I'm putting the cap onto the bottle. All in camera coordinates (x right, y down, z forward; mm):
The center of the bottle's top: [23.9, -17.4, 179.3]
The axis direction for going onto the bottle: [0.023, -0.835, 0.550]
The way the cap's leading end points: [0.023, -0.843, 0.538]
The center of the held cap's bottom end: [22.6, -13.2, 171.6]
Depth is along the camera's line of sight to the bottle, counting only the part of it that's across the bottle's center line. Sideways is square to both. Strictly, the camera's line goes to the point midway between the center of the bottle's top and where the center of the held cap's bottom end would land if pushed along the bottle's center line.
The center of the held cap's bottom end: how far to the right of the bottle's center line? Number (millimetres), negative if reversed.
-1
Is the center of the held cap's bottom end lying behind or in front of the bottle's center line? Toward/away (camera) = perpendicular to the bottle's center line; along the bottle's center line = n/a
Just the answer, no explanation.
In front
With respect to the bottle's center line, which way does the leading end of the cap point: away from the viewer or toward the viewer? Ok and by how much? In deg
1 degree toward
